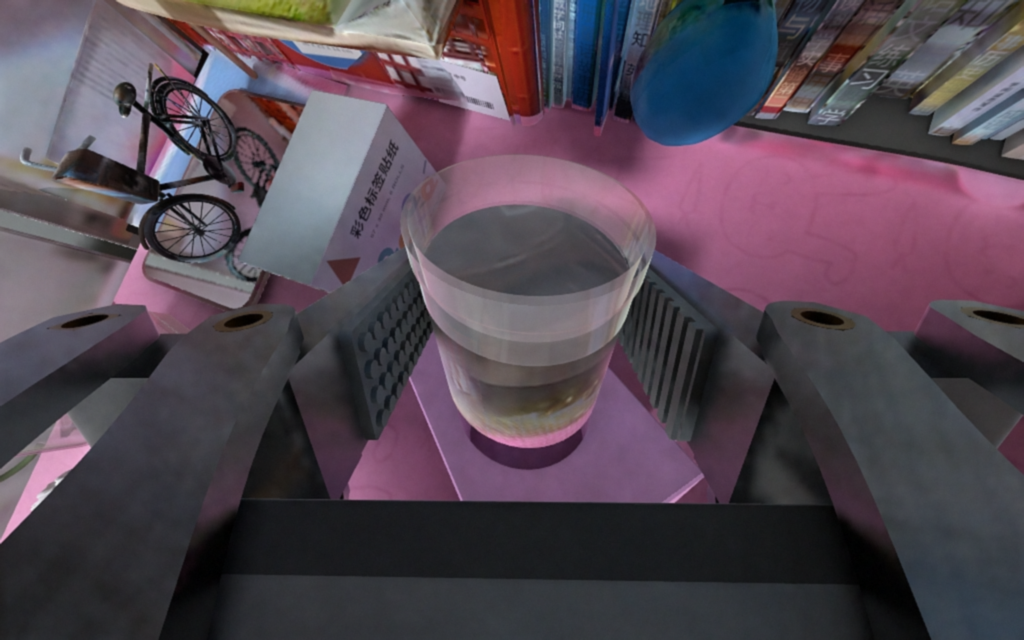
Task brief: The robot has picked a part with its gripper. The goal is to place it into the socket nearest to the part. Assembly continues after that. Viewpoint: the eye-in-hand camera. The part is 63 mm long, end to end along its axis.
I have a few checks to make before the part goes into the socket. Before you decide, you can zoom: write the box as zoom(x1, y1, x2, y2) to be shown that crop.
zoom(190, 90, 670, 570)
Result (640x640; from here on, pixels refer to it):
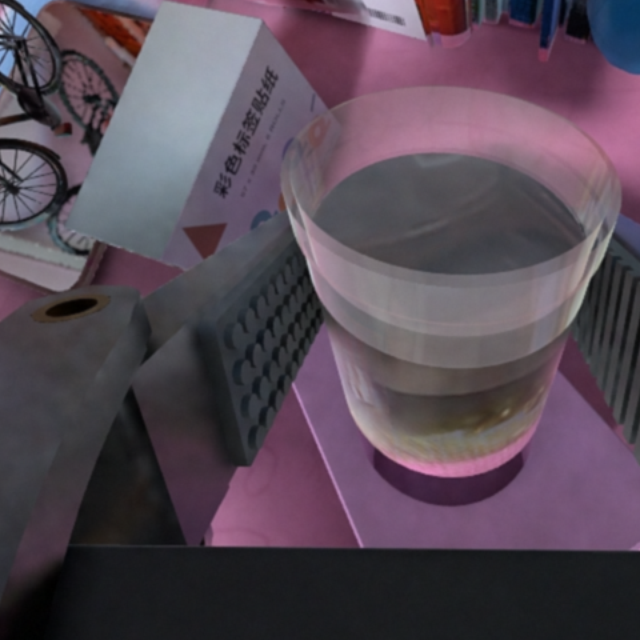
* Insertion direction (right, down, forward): [0.06, 0.65, 0.76]
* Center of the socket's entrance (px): (443, 409)
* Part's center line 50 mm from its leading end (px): (444, 223)
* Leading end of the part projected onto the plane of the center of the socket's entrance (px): (445, 417)
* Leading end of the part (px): (442, 375)
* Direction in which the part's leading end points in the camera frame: [0.01, 0.66, 0.75]
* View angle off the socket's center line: 28°

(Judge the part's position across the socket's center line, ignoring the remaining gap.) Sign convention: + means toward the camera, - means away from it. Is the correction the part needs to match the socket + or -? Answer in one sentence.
The correction is -.

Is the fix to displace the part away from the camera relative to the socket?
Yes
